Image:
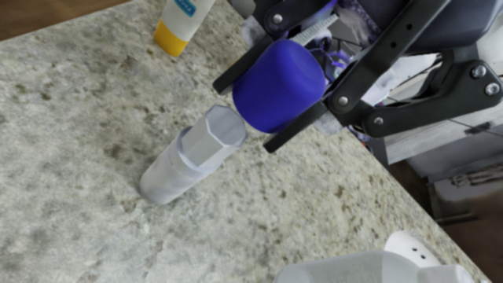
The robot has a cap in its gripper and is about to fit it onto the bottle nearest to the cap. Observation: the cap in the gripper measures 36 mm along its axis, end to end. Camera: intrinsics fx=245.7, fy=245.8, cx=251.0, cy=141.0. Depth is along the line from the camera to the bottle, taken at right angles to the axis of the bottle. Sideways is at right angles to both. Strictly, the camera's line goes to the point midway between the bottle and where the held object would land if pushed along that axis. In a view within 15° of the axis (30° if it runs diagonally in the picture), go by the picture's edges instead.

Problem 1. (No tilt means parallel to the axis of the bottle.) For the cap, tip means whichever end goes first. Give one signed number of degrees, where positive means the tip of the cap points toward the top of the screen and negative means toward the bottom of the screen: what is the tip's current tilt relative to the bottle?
-2
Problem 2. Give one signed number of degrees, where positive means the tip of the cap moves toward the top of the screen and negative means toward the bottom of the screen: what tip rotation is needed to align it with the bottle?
2
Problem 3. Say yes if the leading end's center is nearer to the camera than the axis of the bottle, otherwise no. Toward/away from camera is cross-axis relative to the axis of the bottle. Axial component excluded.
no
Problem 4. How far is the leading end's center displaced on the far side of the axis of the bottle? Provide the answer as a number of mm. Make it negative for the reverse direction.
8
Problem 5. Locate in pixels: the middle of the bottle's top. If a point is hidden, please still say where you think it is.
(227, 125)
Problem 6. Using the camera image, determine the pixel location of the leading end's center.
(259, 105)
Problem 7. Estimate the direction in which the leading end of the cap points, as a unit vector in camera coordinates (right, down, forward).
[-0.59, 0.45, 0.67]
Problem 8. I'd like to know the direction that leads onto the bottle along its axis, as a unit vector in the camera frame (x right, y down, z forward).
[-0.61, 0.43, 0.67]
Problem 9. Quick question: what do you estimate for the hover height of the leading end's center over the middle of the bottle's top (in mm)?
21
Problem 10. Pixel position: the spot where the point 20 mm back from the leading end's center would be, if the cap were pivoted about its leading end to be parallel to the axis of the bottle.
(283, 84)
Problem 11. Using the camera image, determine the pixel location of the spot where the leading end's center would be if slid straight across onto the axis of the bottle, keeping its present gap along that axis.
(248, 106)
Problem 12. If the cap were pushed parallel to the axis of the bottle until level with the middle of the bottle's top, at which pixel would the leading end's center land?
(237, 123)
